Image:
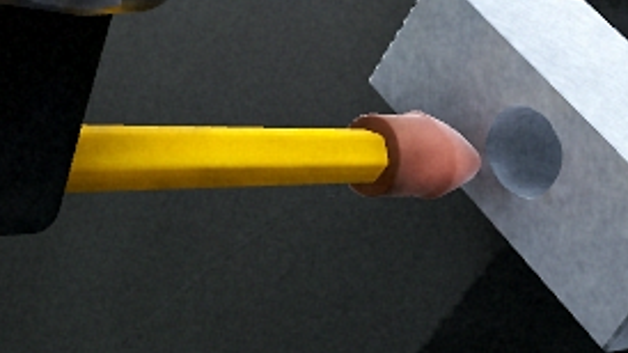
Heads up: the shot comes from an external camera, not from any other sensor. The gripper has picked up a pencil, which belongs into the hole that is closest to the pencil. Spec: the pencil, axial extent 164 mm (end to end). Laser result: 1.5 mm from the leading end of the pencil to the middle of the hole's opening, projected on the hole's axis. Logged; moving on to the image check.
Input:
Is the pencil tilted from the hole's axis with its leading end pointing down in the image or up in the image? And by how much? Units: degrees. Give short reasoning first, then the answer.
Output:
Leading end at (463,155)
50 mm back along its center line: (220,157)
If it were straight, that would be at (203,141)
The difference has a component of 15.0 px down in the image
At about 8.1 px/mm, that's 15.0 / 8.1 = 1.9 mm
Its rear end leans asin(1.9 / 50) = 2° that way, so its leading end points up in the image
Answer: up, 2°
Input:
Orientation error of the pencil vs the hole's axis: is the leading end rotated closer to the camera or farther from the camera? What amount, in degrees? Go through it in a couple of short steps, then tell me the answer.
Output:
Leading end at (463,155)
50 mm back along its center line: (220,157)
If it were straight, that would be at (203,141)
The difference has a component of 17.5 px closer to the camera
At about 5.16 px/mm, that's 17.5 / 5.16 = 3.4 mm
Its rear end leans asin(3.4 / 50) = 4° that way, so its leading end points farther from the camera
Answer: farther, 4°
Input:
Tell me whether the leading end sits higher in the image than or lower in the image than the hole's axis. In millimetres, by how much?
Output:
lower, 1.1 mm
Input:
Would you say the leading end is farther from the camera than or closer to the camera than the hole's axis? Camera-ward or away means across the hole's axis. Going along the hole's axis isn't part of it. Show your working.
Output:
Leading end at (463,155), hole at (523,151)
Gap along the axis ≈ 1.5 mm
Pushed straight in, it lands at (469,155)
Its miss has a component of 53.8 px farther from the camera
Scale that way ≈ 5.11 px/mm
Offset = 53.8 / 5.11 = 10.5 mm
Answer: farther
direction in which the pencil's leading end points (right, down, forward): [0.59, -0.01, 0.81]
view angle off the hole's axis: 38°
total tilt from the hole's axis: 4°
